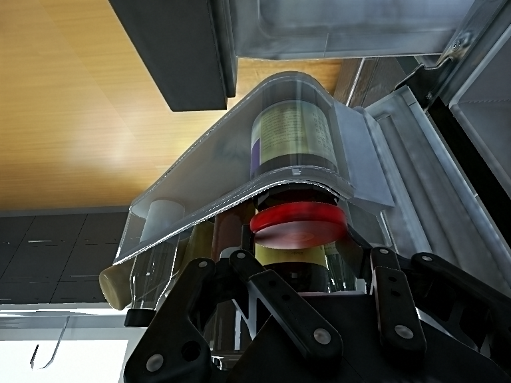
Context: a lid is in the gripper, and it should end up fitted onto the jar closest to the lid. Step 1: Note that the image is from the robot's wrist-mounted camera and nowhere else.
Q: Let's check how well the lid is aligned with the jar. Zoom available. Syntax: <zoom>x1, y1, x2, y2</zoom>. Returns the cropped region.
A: <zoom>210, 110, 380, 280</zoom>
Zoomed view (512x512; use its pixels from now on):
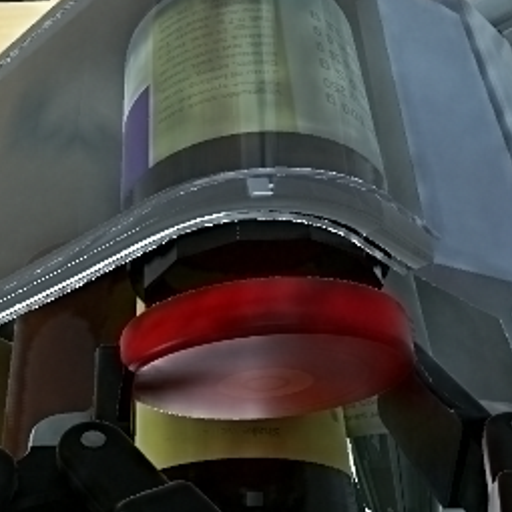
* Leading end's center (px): x=259, y=337
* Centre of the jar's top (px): x=259, y=302
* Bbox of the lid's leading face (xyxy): [119, 275, 405, 380]
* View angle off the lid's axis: 69°
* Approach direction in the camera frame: [0.00, -0.85, 0.53]
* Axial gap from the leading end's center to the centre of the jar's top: 11 mm
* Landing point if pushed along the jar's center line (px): x=255, y=293
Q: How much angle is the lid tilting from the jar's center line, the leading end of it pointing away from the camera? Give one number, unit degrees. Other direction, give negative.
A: -3
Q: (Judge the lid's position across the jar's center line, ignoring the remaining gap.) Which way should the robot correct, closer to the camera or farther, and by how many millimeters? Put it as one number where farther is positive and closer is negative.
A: +5 mm
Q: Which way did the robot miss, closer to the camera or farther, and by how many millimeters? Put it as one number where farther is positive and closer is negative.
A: -5 mm
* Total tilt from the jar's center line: 3°
